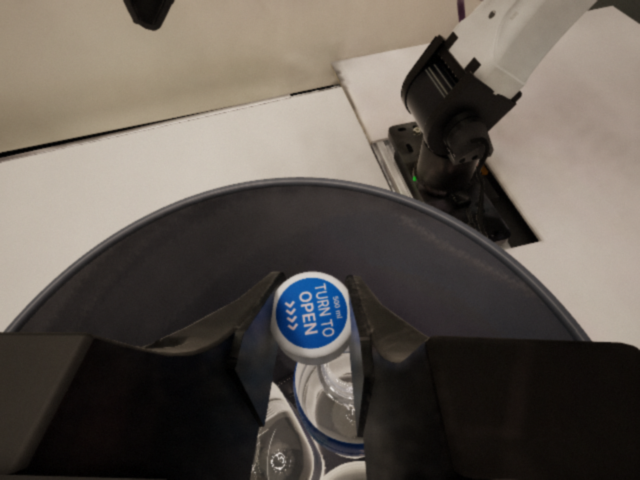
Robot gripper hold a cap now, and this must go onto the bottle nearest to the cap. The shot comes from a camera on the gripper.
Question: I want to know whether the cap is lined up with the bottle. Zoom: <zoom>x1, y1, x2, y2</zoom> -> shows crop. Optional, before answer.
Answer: <zoom>200, 240, 410, 450</zoom>
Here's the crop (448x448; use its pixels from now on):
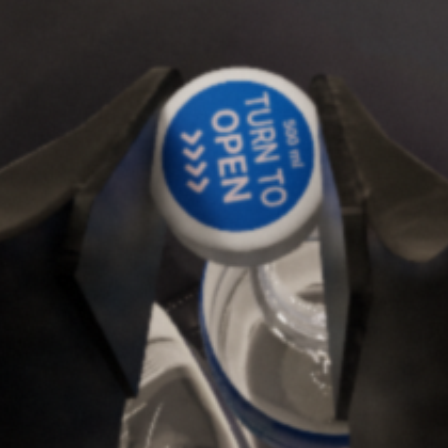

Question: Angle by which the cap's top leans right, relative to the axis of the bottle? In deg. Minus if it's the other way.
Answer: 1

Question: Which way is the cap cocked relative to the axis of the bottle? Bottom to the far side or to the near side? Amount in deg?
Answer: Far side, 7°

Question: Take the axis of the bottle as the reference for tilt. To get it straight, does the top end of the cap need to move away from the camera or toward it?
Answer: Away

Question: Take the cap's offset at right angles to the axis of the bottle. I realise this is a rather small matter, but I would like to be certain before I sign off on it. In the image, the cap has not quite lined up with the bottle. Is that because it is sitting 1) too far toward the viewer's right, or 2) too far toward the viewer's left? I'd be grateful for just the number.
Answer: 2

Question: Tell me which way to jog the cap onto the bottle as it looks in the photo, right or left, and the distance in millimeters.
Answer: Right, 13 millimeters

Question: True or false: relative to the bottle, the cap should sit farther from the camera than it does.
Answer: False

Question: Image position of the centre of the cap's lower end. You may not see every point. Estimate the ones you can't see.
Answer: (243, 176)

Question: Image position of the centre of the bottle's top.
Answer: (327, 243)

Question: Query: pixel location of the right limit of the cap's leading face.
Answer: (329, 164)

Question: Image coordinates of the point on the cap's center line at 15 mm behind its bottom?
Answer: (238, 155)

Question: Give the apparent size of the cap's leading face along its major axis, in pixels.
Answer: 175 px

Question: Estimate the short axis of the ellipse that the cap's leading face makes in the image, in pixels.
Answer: 172 px

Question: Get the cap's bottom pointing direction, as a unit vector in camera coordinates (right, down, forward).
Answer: [0.04, 0.43, 0.90]

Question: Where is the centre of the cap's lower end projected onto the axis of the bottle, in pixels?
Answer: (327, 226)

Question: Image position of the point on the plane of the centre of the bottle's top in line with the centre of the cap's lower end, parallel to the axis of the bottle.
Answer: (248, 196)
